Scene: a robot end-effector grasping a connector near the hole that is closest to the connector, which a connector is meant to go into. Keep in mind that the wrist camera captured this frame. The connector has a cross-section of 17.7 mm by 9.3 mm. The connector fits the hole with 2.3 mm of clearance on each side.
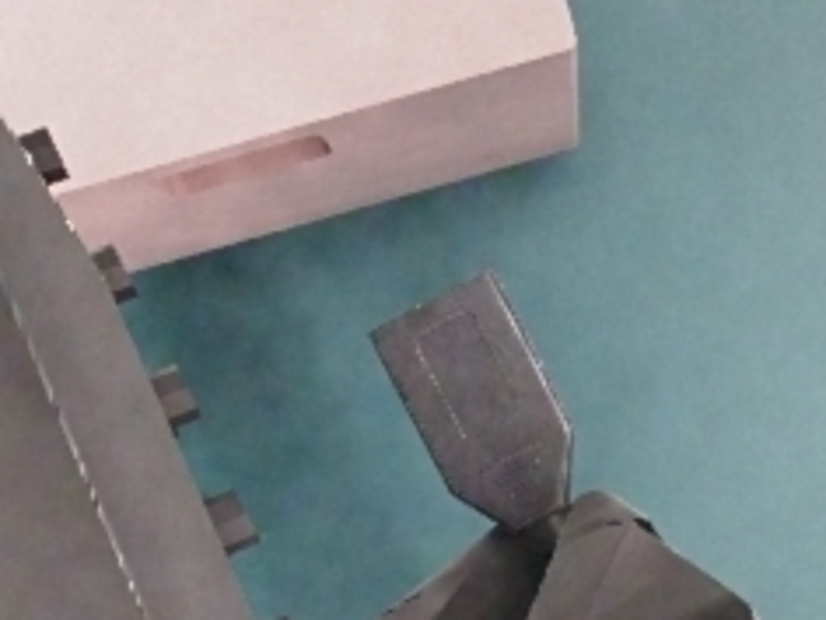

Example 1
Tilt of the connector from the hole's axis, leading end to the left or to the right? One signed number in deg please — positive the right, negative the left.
-11.9
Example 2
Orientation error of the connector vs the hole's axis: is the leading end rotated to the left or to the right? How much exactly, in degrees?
left, 11.9 deg
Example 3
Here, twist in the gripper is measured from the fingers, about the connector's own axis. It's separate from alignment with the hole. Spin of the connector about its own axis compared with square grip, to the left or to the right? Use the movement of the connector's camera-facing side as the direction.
right
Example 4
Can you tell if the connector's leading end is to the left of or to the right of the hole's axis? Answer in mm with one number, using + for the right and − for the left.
+18.1
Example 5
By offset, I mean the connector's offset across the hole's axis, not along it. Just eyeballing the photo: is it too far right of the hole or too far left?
It's too far right.
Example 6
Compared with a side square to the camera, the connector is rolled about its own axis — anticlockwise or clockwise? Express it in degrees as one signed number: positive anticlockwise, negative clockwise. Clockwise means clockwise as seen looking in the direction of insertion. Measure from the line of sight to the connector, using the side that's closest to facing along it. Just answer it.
+2.2
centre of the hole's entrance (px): (243, 167)
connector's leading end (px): (430, 300)
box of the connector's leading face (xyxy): [364, 265, 493, 334]
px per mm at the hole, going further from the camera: 1.8
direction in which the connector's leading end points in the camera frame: [-0.46, -0.89, -0.04]
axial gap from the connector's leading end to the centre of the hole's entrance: 22.5 mm
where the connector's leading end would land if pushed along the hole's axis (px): (382, 127)
